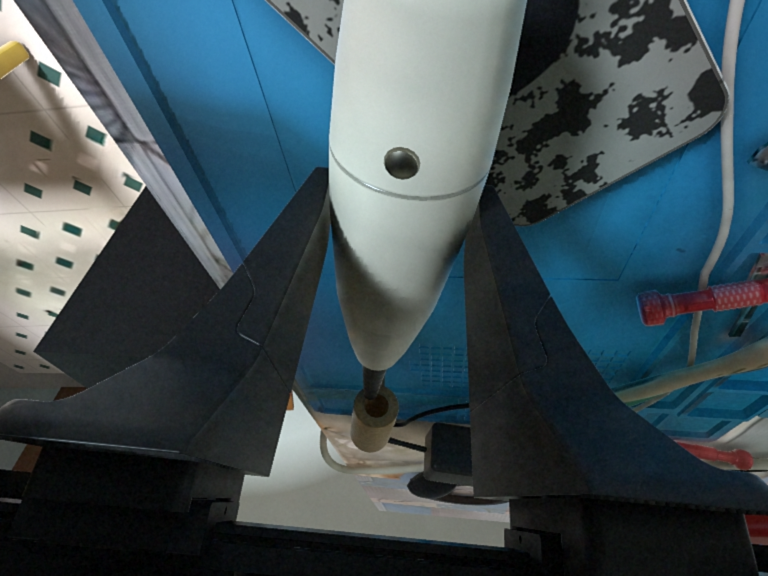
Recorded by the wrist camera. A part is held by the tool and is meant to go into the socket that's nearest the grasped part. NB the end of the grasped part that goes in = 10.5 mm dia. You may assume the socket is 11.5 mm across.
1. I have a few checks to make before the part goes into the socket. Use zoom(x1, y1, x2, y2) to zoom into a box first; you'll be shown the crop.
zoom(310, 340, 410, 440)
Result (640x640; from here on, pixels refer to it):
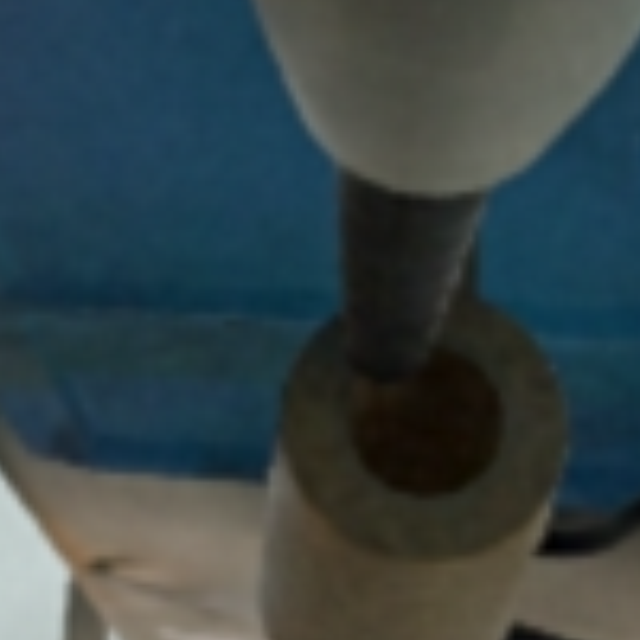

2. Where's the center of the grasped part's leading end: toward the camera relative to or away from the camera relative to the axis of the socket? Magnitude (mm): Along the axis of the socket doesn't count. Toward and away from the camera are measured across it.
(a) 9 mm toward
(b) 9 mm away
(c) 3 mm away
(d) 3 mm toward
c
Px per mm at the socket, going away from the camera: 13.2
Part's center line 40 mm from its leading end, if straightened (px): [438, 77]
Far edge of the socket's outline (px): [441, 345]
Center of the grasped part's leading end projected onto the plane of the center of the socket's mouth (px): [382, 363]
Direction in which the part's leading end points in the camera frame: [-0.09, 0.60, 0.79]
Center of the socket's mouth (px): [425, 419]
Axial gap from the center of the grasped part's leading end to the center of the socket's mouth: 4 mm
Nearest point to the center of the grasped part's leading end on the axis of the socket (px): [430, 399]
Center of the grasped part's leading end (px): [386, 342]

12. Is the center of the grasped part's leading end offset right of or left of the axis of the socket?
Left

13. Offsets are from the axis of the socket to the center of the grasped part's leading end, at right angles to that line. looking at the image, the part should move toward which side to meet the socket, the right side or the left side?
the right side
